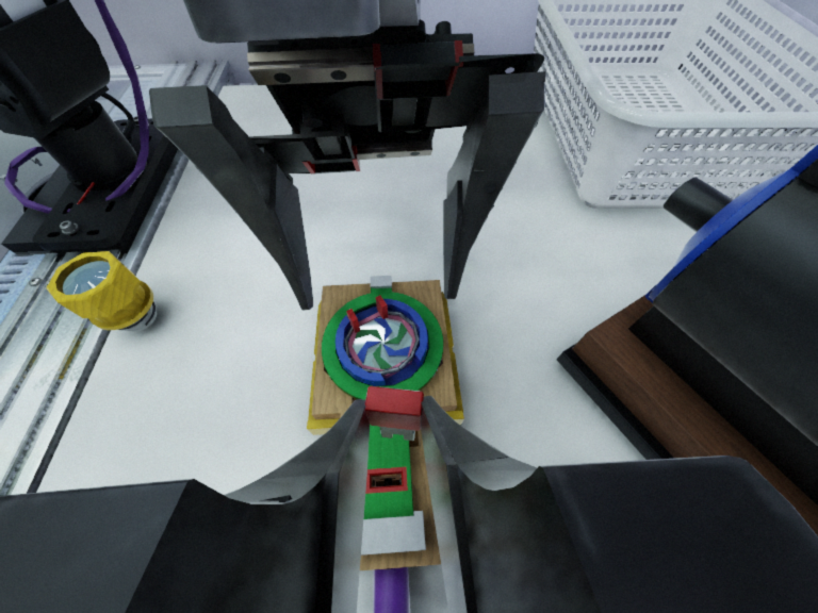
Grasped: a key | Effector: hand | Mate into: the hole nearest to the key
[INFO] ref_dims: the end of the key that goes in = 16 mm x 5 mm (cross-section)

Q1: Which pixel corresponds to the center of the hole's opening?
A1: (386, 479)
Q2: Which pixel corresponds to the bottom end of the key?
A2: (398, 435)
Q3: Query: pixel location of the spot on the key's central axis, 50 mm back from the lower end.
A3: (394, 402)
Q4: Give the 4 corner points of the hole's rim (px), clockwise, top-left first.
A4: (370, 474), (401, 472), (402, 485), (370, 487)
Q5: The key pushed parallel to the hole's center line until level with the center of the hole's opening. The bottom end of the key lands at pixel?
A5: (400, 447)
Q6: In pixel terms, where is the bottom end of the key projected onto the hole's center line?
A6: (382, 472)
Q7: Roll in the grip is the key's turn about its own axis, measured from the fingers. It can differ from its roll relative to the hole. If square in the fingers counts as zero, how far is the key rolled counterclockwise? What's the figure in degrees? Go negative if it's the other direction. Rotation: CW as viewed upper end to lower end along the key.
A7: -9.5
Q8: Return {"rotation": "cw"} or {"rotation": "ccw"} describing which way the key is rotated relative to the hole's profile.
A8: {"rotation": "cw"}
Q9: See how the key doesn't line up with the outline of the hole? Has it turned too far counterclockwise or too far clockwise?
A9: clockwise
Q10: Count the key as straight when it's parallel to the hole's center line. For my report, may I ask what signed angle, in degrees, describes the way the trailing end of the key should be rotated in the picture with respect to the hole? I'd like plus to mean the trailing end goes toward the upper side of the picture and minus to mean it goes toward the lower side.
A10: -2.5°
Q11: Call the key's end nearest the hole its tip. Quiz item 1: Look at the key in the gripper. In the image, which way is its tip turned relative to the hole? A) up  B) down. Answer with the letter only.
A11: B
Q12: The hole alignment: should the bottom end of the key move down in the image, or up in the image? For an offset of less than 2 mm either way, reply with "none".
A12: Down
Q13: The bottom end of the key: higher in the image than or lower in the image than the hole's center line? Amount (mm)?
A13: Higher, 16.8 mm
